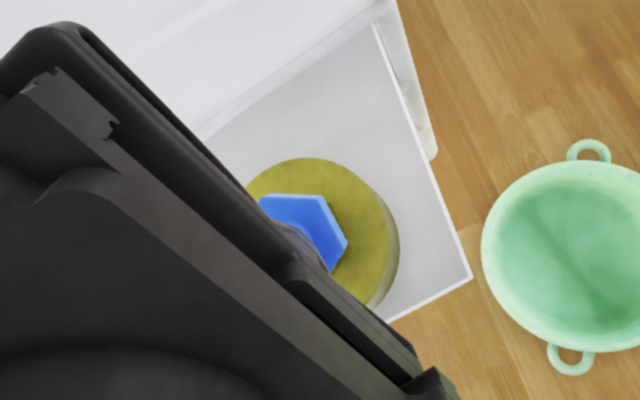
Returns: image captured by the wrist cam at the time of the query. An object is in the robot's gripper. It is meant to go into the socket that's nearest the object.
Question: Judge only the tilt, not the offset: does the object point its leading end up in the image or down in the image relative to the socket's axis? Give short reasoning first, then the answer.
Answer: Leading end at (295, 240)
10 mm back along its center line: (290, 244)
If it were straight, that would be at (286, 238)
The difference has a component of 5.7 px down in the image
At about 2.29 px/mm, that's 5.7 / 2.29 = 2.5 mm
Its tail end leans asin(2.5 / 10) = 14° that way, so its leading end points up in the image
Answer: up
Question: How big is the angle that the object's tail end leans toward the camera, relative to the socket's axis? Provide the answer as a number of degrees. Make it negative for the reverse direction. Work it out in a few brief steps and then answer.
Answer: Leading end at (295, 240)
10 mm back along its center line: (290, 244)
If it were straight, that would be at (286, 238)
The difference has a component of 4.5 px toward the camera
At about 2.07 px/mm, that's 4.5 / 2.07 = 2.2 mm
Its tail end leans asin(2.2 / 10) = 13° that way, so its leading end points away from the camera
Answer: 13
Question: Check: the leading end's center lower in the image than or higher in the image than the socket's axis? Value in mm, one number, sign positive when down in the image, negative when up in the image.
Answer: -1.4
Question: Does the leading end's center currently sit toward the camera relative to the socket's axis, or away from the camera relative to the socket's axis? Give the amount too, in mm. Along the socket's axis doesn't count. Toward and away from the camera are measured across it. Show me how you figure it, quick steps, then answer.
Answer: Leading end at (295, 240), socket at (298, 243)
Gap along the axis ≈ 19.3 mm
Pushed straight in, it lands at (310, 243)
Its miss has a component of 10.9 px toward the camera
Scale that way ≈ 1.83 px/mm
Offset = 10.9 / 1.83 = 6.0 mm
Answer: toward, 6.0 mm
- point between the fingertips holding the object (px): (276, 256)
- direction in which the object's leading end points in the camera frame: [0.17, -0.11, 0.98]
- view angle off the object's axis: 18 deg
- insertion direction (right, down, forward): [0.34, 0.17, 0.93]
